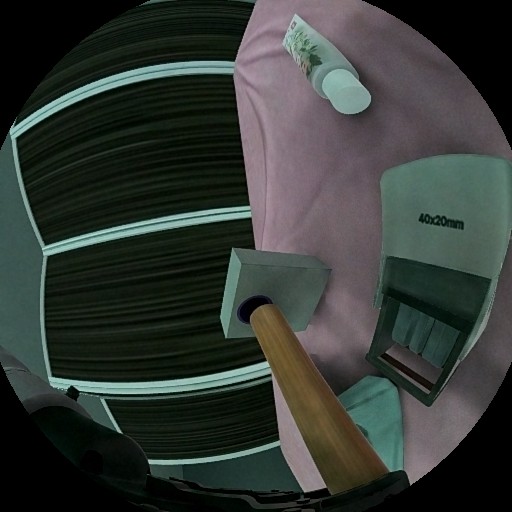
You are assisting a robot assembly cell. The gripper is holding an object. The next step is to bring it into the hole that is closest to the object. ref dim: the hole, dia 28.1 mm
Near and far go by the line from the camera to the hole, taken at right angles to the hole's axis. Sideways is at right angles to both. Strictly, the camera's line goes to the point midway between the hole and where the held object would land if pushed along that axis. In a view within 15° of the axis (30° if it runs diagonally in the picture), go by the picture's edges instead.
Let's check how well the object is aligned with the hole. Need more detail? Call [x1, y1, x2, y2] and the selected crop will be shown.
[190, 260, 360, 430]
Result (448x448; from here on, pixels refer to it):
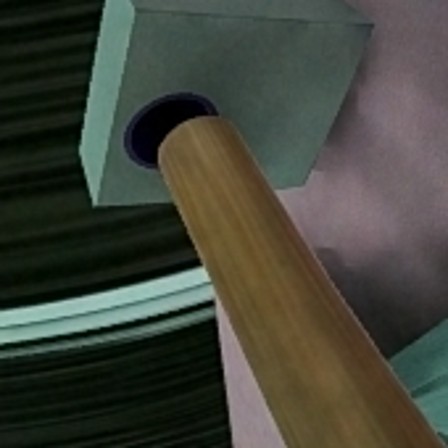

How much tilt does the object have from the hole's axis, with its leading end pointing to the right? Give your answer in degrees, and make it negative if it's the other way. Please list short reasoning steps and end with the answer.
Leading end at (197, 146)
50 mm back along its center line: (263, 270)
If it were straight, that would be at (266, 270)
The difference has a component of 2.7 px to the left
At about 4.03 px/mm, that's 2.7 / 4.03 = 0.7 mm
Its back end leans asin(0.7 / 50) = 1° that way, so its leading end points to the right
=> 1
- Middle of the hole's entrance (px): (172, 133)
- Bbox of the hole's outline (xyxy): [131, 98, 212, 164]
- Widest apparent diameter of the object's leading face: 84 px
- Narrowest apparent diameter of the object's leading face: 57 px
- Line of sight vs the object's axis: 47 degrees
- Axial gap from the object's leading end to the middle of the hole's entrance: 8.5 mm
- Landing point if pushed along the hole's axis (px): (188, 130)
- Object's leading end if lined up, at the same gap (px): (181, 150)
